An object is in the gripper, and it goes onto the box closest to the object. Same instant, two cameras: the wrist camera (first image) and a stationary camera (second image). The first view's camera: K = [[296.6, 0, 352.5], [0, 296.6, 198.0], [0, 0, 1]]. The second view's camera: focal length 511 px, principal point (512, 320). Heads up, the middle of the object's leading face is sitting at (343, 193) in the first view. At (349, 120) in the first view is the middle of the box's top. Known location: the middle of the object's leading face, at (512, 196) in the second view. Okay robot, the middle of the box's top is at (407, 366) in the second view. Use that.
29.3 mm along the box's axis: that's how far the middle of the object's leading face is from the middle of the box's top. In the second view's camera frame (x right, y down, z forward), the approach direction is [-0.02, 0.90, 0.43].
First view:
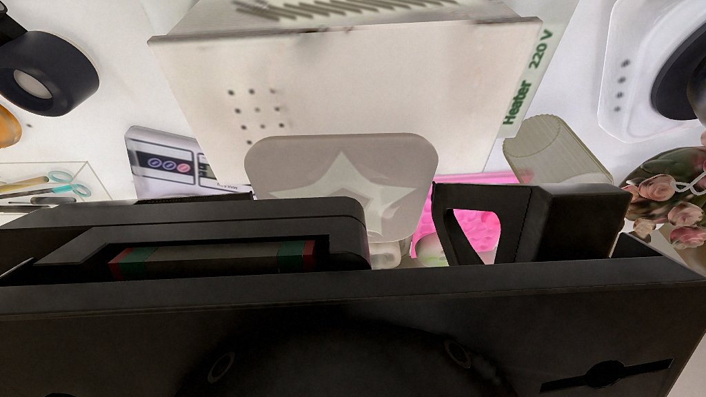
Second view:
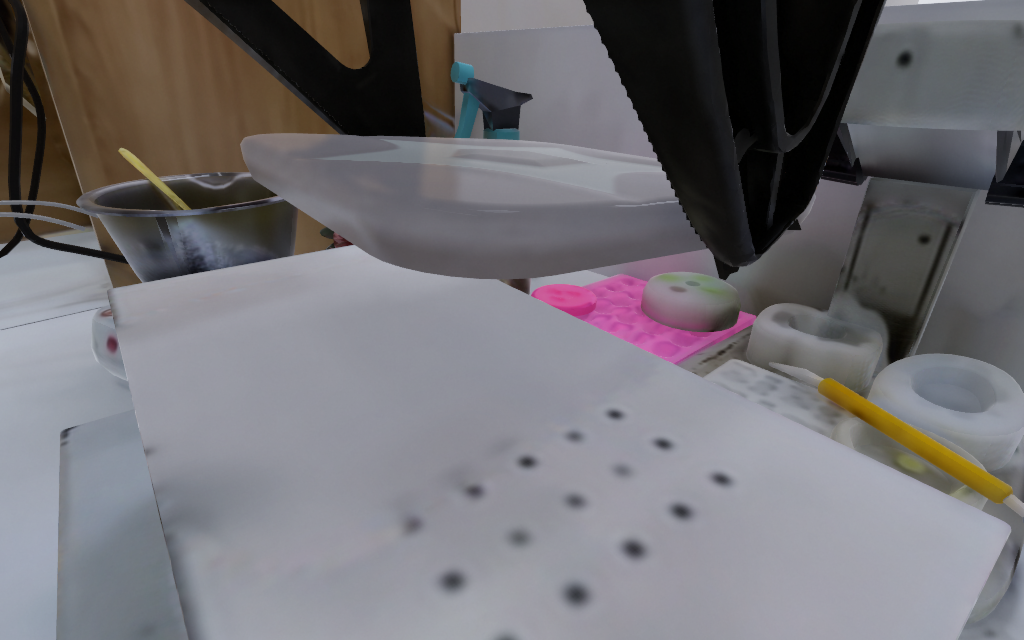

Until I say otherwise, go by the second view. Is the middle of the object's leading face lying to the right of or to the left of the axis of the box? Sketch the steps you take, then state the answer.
Leading end at (512, 196), box at (407, 366)
Gap along the axis ≈ 29.3 mm
Pushed straight on, it lands at (510, 344)
Its miss has a component of 102.8 px to the right
Scale that way ≈ 5.24 px/mm
Offset = 102.8 / 5.24 = 19.6 mm
Answer: Right
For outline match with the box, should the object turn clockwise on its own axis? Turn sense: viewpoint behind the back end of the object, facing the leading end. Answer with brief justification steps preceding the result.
Across its leading end, its midline runs from (293, 208) to (647, 189)
Matched to the box, that would run from (296, 209) to (643, 188)
So it's rolled about 2° clockwise
Answer: No
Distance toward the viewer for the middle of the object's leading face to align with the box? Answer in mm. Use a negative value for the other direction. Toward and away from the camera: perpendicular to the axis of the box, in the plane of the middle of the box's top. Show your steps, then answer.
The second view: leading end at (512, 196), box at (407, 366)
The first view: leading end at (343, 193), box at (349, 120)
Let g be the gap along the axis, d the offset away from the second view's camera, and s the offset to the right in the second view
s ≈ 19.6 mm
In the second view it looks 27.9 mm out along the axis: 0.87 g + 0.5 d - 0.06 s = 27.9
In the first view it looks -4.5 mm across the axis (right is positive): 0.84 d - 0.54 s = -4.5
Solving: g = 29.3 mm, d = 7.2 mm
Answer: 7.2
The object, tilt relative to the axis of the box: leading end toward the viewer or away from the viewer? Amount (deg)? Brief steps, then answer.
If it were straight, the object would be seen about 78° from end-on
It's seen about 81° from end-on
Its back end leans 81 - 78 = 3° away from the viewer, so its leading end points toward the viewer
Answer: Toward, 3°
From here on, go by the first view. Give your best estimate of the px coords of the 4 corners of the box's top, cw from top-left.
(141, 39), (547, 19), (483, 173), (219, 186)
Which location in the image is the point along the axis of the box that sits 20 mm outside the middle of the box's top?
(350, 146)
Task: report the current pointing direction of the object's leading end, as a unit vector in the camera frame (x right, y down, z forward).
[-0.04, -0.80, 0.60]
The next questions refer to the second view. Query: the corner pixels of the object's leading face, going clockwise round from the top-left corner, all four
(234, 168), (536, 166), (829, 228), (431, 299)
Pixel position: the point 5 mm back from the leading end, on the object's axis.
(514, 167)
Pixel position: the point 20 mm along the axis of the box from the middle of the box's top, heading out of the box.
(399, 262)
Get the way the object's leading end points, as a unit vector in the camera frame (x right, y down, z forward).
[-0.07, 0.92, 0.39]
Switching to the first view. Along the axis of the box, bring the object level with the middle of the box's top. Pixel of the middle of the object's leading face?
(342, 153)
